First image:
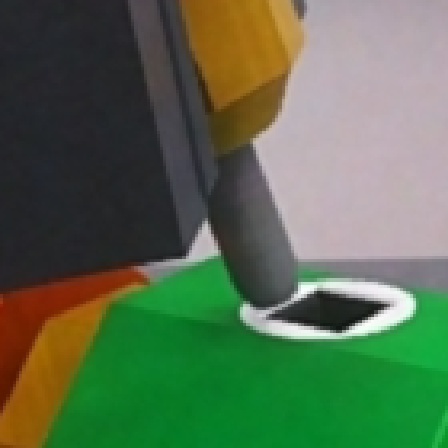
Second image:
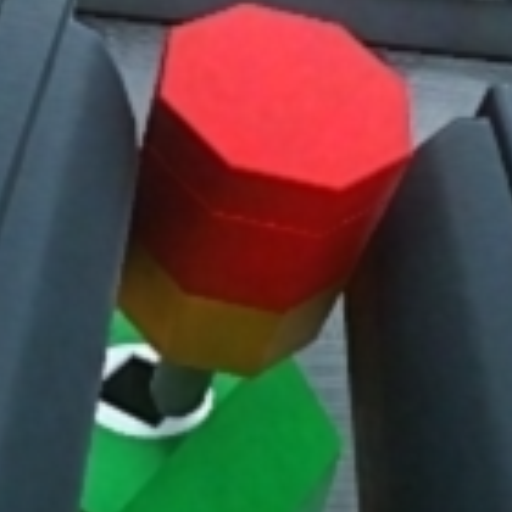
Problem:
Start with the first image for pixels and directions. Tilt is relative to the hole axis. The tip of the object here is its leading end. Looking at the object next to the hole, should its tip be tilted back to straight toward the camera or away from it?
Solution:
Its tip should be tilted back toward the camera.

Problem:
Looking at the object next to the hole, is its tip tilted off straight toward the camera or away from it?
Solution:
Its tip is tilted off away from the camera.

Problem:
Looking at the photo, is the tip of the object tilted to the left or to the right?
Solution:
To the right.

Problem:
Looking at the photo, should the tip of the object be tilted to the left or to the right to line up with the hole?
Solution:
To the left.

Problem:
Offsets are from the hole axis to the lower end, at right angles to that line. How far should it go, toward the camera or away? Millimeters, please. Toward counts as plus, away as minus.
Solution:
-2.2 mm

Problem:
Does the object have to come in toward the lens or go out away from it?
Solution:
out

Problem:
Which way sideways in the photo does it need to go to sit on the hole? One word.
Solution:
right
